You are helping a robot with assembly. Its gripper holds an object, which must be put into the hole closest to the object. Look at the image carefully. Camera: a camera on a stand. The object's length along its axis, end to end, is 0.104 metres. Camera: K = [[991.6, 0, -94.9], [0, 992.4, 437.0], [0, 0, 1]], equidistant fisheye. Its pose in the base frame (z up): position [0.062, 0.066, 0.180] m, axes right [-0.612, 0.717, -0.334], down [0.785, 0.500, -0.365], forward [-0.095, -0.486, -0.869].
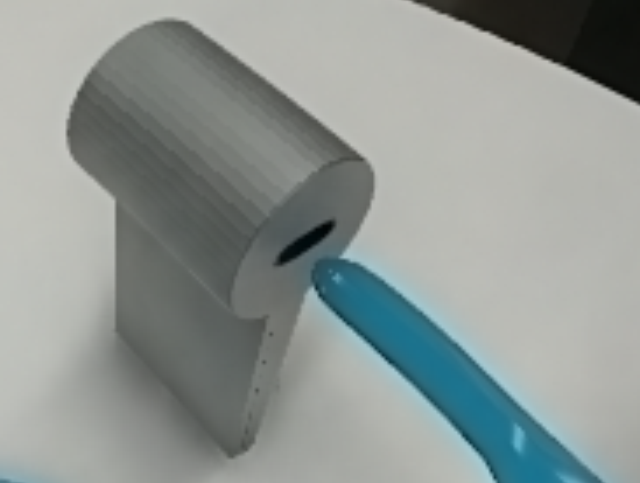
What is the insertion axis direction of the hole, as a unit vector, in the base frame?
[-0.29, -0.96, 0.00]

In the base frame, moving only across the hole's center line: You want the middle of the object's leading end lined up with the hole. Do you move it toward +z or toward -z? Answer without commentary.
+z

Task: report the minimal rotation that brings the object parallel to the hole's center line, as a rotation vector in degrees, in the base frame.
[-7, 2, 1]

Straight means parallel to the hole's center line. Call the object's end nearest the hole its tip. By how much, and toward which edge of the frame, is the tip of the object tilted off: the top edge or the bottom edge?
2° toward the bottom edge

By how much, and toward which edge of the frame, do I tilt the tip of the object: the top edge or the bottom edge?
2° toward the top edge

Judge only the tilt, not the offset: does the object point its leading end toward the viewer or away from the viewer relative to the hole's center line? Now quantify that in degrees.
away, 7 degrees

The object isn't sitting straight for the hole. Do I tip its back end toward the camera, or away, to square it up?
Away
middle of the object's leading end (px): (319, 262)
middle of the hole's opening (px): (306, 242)
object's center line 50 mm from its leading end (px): (529, 458)
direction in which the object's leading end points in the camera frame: [-0.45, -0.66, 0.60]
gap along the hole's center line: 3.7 mm
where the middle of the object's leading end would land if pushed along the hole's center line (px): (305, 249)
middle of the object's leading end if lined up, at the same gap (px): (321, 256)
